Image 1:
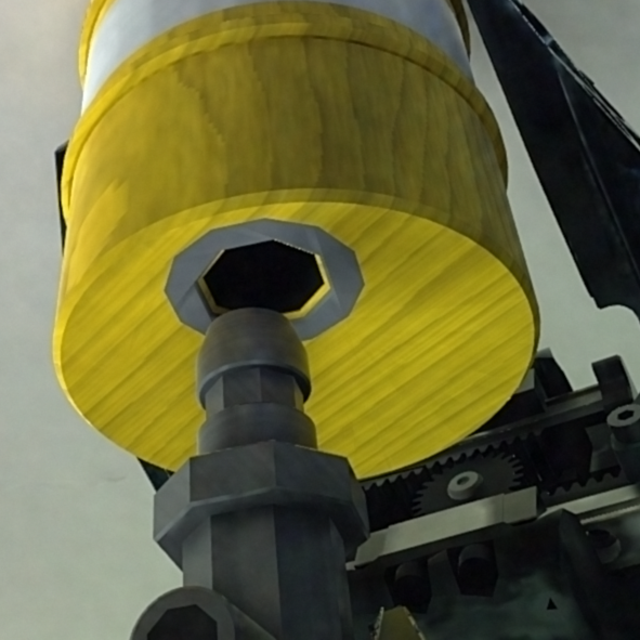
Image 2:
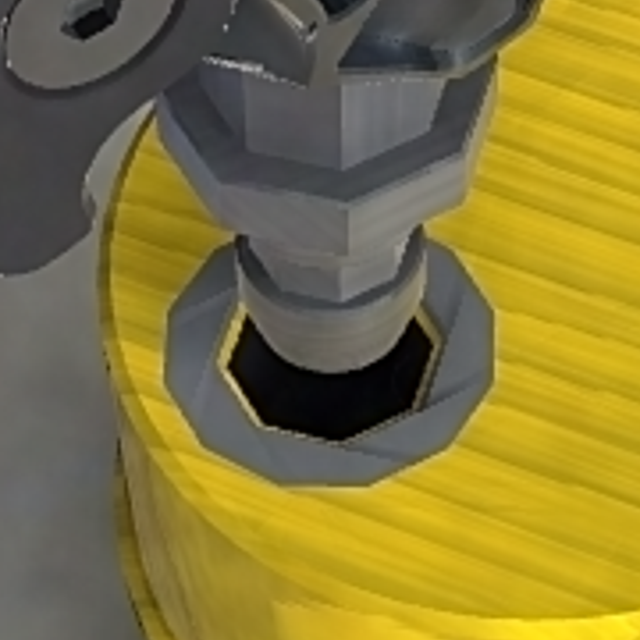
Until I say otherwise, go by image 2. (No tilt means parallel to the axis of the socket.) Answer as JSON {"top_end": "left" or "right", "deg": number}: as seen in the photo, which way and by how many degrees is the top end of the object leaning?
{"top_end": "right", "deg": 2}
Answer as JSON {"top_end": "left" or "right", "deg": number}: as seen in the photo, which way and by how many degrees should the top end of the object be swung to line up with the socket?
{"top_end": "left", "deg": 2}
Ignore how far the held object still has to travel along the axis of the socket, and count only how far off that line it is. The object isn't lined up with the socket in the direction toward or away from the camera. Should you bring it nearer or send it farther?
Farther
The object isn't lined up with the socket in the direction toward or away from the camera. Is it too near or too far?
Too near
